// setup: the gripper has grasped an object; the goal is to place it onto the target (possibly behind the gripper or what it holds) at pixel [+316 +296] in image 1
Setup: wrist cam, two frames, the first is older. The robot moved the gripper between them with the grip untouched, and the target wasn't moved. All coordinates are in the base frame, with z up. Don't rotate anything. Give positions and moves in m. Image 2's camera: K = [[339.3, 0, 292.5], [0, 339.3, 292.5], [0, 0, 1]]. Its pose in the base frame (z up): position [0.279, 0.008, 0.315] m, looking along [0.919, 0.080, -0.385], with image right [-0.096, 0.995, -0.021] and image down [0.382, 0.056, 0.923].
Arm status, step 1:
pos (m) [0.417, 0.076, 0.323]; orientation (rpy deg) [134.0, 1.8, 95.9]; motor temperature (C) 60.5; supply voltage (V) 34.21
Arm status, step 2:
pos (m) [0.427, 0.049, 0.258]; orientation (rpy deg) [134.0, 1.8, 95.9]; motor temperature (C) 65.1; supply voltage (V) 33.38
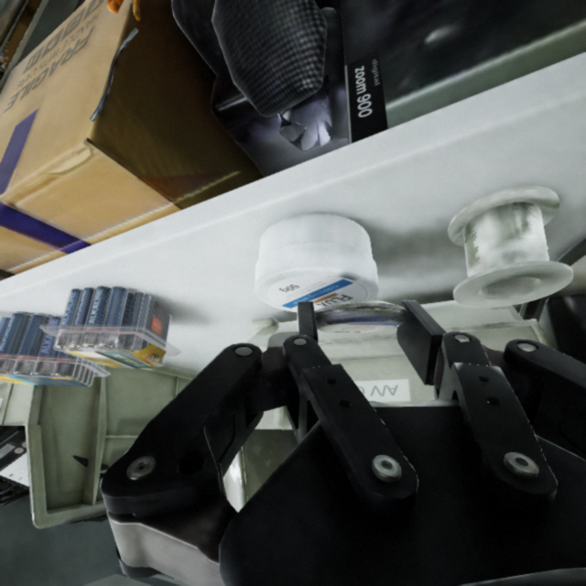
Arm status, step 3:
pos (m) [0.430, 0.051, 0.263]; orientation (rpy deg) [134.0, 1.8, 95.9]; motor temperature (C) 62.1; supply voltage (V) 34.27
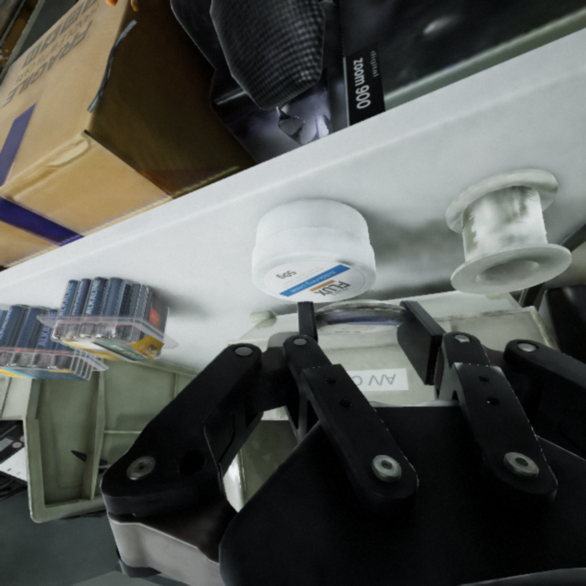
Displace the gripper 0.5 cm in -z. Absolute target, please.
[0.430, 0.051, 0.258]
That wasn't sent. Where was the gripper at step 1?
[0.417, 0.076, 0.323]
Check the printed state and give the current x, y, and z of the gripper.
[0.430, 0.051, 0.263]
